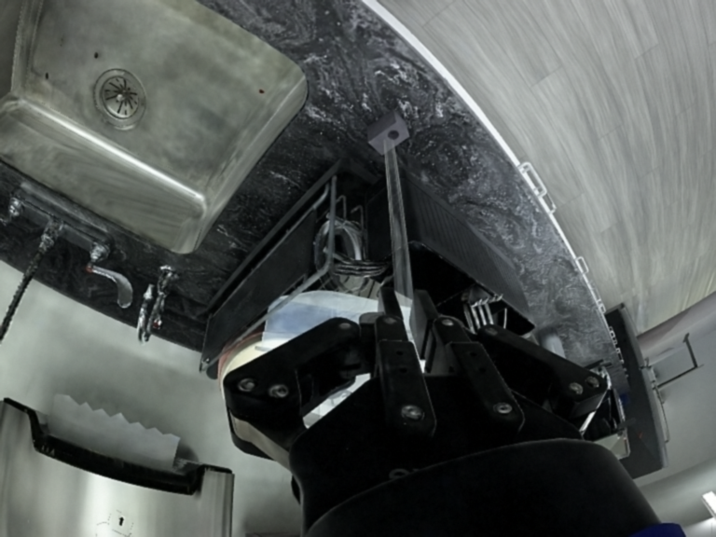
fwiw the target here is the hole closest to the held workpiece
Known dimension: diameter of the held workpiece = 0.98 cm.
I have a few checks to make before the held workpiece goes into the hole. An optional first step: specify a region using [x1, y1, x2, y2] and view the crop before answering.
[350, 90, 450, 190]
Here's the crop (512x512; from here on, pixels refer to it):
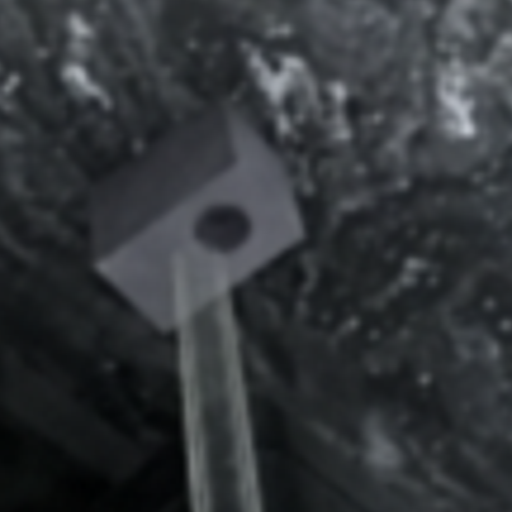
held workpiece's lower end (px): (198, 263)
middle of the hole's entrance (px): (222, 228)
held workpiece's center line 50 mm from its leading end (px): (214, 395)
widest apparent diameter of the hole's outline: 57 px
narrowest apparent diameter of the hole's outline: 49 px
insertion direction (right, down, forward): [-0.01, -0.80, 0.60]
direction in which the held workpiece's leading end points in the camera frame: [0.03, -0.75, 0.66]
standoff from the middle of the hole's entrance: 13.7 mm
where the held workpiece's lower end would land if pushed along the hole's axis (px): (192, 228)
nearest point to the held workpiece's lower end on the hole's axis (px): (229, 263)
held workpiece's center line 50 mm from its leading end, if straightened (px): (223, 415)
